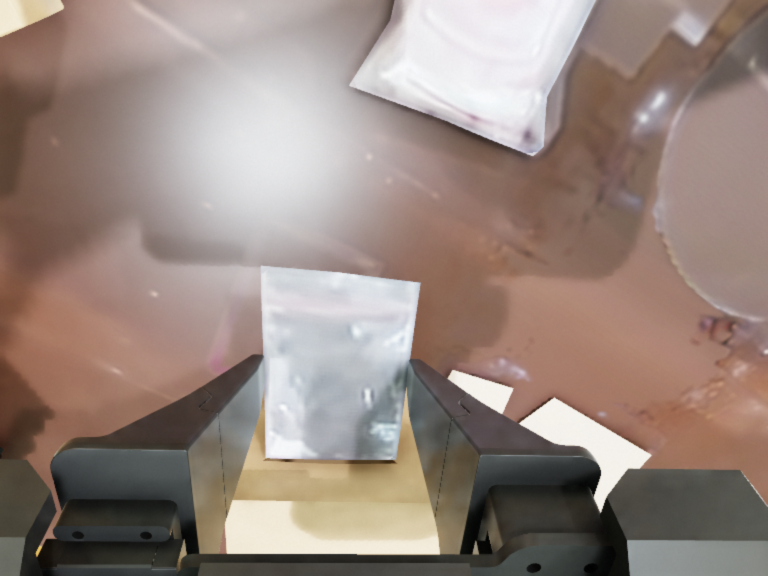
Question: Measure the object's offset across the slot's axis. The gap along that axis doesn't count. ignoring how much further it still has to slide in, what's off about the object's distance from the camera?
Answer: it's too close

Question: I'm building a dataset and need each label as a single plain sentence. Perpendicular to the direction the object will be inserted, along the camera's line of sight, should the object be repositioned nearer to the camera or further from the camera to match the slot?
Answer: It should be repositioned further from the camera.

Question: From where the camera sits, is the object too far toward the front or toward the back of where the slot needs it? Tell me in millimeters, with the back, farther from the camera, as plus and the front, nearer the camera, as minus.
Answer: -3 mm
